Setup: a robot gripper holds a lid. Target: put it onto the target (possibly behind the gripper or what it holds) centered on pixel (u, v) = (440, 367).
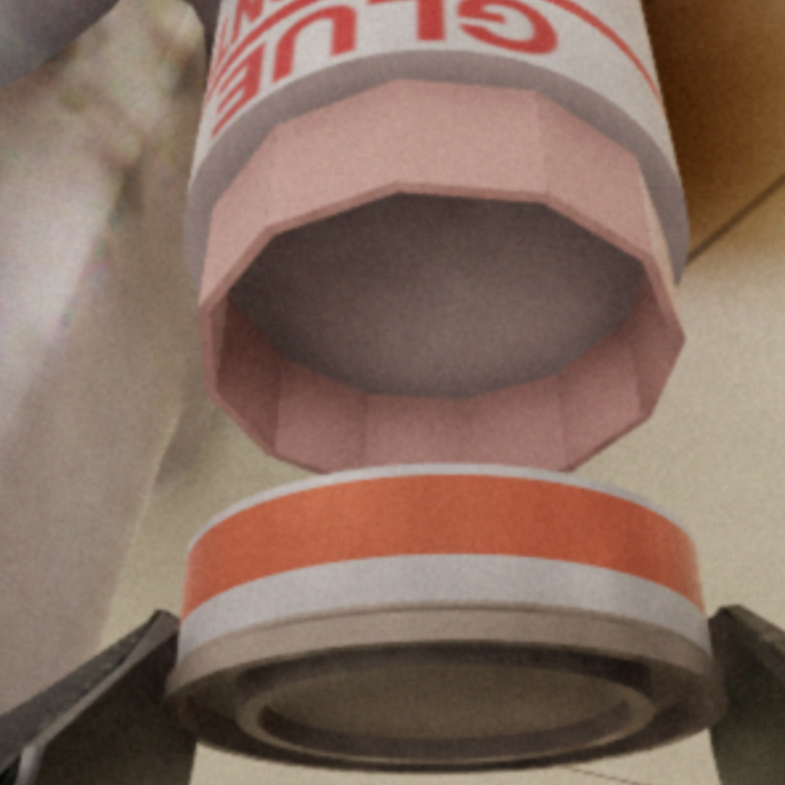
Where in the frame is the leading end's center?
[443, 573]
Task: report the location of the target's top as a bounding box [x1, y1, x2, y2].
[197, 183, 681, 496]
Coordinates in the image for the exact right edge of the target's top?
[681, 361]
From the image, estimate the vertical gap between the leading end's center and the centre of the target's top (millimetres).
16.5
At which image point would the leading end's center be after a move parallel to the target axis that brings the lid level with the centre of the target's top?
[441, 473]
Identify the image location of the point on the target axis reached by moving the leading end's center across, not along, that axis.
[442, 475]
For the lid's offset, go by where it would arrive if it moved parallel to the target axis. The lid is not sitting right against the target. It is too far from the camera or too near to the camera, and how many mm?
Too far from the camera, by 23.9 mm.
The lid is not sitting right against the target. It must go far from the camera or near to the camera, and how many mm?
Near to the camera, by 23.9 mm.
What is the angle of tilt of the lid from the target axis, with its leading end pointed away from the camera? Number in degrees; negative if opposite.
-8
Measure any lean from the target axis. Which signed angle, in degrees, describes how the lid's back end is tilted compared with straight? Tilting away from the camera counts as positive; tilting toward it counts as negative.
+8°
